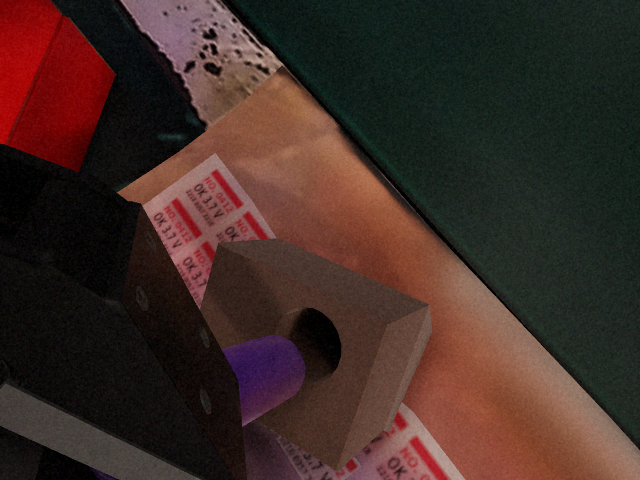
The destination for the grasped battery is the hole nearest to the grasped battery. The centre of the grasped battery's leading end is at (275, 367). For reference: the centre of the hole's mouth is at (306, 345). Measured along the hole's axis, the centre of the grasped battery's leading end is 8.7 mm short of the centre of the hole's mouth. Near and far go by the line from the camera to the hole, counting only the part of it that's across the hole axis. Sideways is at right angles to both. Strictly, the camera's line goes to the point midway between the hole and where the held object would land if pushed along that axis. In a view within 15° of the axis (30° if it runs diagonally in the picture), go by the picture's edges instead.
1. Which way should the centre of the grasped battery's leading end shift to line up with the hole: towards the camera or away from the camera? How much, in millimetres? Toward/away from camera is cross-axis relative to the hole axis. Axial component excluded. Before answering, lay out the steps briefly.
Leading end at (275, 367), hole at (306, 345)
Gap along the axis ≈ 8.7 mm
Pushed straight in, it lands at (292, 360)
Its miss has a component of 19.0 px away from the camera
Scale that way ≈ 2.95 px/mm
Offset = 19.0 / 2.95 = 6.4 mm
=> towards, 6.4 mm

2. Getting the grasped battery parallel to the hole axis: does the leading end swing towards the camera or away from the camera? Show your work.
Leading end at (275, 367)
20 mm back along its center line: (242, 382)
If it were straight, that would be at (231, 387)
The difference has a component of 11.3 px towards the camera
At about 3.25 px/mm, that's 11.3 / 3.25 = 3.5 mm
Its tail end leans asin(3.5 / 20) = 10° that way, so its leading end points away from the camera
=> towards

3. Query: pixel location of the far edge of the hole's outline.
(277, 358)

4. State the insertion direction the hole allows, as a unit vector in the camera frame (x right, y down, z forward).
[0.47, -0.04, 0.88]

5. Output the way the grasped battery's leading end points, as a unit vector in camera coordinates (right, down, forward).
[0.33, 0.04, 0.94]
